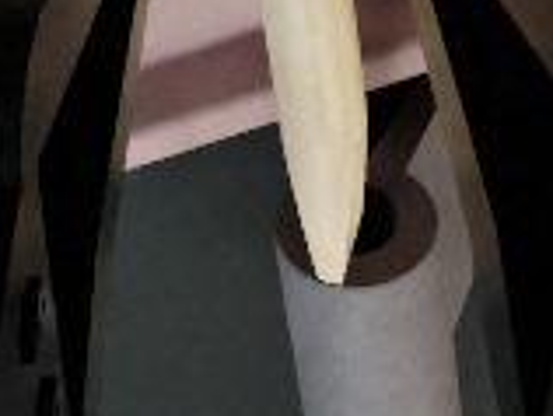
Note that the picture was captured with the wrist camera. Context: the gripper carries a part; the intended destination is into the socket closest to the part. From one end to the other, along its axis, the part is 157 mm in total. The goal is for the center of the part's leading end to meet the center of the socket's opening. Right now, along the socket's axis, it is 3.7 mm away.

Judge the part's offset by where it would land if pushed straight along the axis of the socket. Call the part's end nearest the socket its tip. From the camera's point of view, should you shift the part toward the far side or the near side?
The far side

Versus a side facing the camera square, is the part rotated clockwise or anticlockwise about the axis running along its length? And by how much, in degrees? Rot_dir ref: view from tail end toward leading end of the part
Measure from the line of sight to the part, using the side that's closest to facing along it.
Clockwise, 21°
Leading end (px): (341, 246)
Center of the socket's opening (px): (355, 219)
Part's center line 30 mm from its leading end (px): (318, 84)
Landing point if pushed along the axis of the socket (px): (344, 266)
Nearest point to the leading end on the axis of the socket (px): (352, 199)
